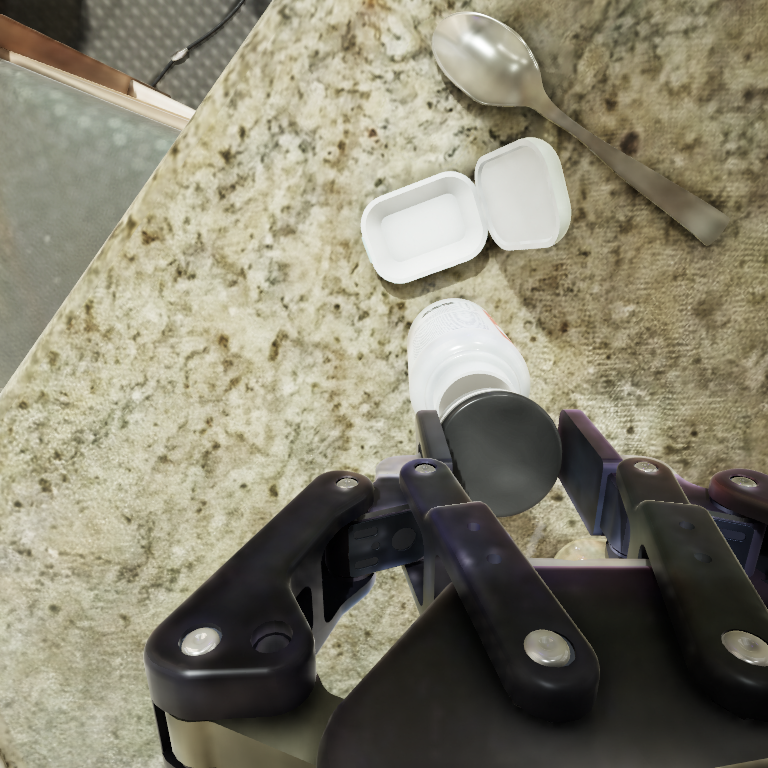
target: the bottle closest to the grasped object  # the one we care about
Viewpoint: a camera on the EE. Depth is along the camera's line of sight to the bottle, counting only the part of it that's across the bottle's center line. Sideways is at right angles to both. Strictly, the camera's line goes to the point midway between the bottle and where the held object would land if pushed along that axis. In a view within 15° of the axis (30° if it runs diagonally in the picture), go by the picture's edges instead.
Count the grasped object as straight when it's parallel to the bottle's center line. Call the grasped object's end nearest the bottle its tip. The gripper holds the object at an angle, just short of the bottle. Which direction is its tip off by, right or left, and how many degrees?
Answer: Left, 6 degrees

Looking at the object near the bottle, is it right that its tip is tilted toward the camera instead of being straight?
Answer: No

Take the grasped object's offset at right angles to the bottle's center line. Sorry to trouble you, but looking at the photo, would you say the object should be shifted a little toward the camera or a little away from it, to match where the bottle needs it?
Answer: toward
